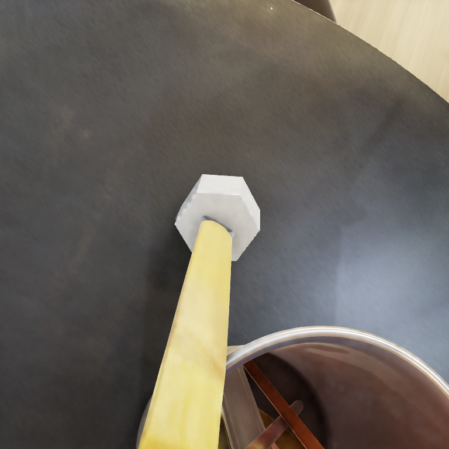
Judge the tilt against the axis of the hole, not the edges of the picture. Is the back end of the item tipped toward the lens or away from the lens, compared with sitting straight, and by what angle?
Toward the lens, 3°
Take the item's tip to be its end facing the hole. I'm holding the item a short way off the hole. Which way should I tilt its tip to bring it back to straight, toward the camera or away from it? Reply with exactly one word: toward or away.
toward
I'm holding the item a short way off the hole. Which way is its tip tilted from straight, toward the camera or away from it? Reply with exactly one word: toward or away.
away
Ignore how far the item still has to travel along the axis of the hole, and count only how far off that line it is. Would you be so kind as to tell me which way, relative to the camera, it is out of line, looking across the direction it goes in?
Toward the camera
